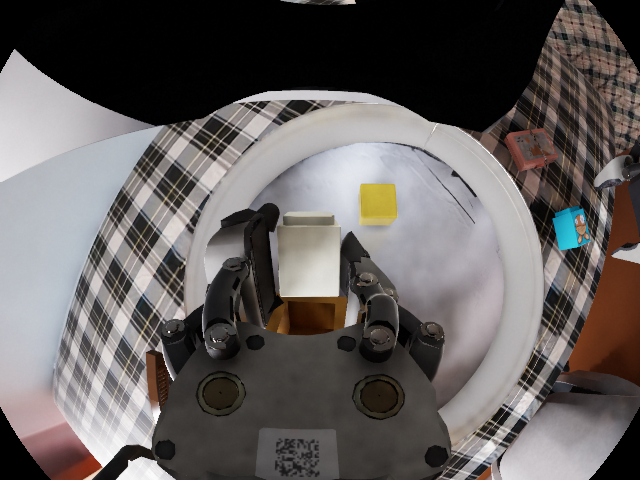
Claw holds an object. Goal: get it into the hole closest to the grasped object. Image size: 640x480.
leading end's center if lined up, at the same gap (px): [306, 285]
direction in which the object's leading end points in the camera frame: [0.00, 0.98, 0.20]
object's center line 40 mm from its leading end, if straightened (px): [307, 219]

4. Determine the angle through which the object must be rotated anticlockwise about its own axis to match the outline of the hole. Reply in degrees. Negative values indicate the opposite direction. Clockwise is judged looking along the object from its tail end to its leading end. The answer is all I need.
-7

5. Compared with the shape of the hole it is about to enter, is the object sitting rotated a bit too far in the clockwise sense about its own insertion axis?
No
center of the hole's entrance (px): [307, 318]
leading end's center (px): [309, 285]
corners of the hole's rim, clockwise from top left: [287, 300], [335, 303], [332, 338], [276, 334]
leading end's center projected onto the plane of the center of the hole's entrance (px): [311, 318]
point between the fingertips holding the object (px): [309, 244]

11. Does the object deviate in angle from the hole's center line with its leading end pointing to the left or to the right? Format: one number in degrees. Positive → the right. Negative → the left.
-1
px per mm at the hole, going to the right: 1.6

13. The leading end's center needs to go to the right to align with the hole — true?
no

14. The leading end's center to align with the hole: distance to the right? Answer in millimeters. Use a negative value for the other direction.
-2

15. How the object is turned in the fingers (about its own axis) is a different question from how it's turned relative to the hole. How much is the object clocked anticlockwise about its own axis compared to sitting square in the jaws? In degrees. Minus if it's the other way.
0

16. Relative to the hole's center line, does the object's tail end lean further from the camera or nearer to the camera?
further
